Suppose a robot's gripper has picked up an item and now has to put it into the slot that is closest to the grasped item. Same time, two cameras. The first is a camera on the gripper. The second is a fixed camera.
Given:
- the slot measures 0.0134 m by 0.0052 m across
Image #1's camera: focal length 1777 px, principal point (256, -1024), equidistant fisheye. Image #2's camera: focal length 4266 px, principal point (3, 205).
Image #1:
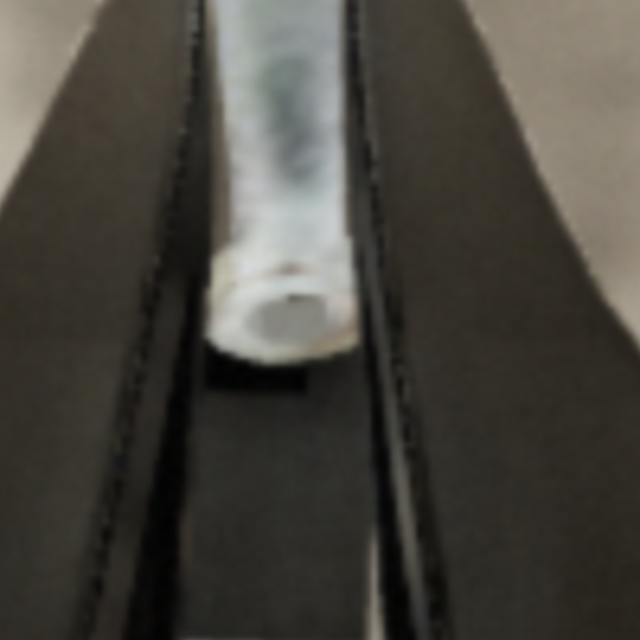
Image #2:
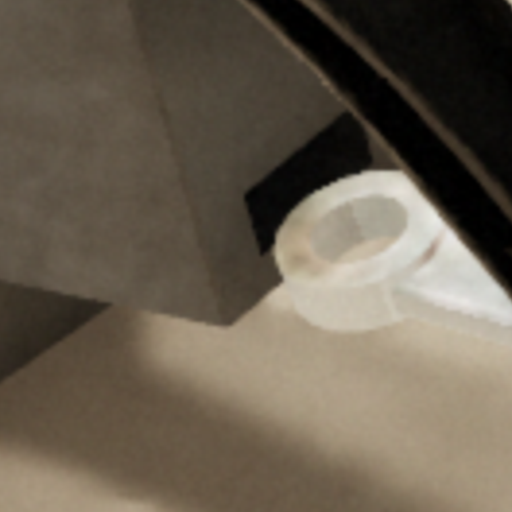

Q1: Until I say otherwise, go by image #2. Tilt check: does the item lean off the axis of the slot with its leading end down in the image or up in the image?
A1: up
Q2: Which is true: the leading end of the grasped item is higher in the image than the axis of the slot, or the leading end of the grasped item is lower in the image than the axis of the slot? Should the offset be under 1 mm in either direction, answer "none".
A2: lower
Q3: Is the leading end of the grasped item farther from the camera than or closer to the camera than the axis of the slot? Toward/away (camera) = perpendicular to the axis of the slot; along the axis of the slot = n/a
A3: closer
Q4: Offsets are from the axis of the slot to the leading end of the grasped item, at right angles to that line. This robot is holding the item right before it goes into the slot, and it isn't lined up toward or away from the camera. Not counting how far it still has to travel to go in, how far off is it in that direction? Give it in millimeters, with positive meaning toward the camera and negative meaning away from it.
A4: +4.4 mm
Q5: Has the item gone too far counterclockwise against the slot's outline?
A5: Yes
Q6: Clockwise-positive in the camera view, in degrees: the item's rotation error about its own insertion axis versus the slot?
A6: -9°
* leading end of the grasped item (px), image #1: (294, 339)
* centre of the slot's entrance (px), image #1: (217, 364)
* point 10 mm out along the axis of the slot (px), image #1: (204, 304)
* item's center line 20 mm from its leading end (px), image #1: (286, 191)
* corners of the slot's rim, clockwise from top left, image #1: (130, 332), (309, 337), (307, 394), (122, 388)
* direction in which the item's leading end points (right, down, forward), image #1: [0.04, 0.96, 0.26]
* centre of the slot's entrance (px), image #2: (309, 178)
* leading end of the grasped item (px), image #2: (300, 231)
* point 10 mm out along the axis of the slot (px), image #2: (417, 197)
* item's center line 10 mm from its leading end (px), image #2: (409, 261)
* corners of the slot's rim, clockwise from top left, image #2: (243, 194), (357, 101), (373, 162), (261, 256)
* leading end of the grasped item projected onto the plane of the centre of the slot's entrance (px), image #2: (261, 224)
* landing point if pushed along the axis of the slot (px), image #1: (297, 360)
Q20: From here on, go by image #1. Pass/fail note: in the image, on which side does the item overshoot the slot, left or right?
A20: Right
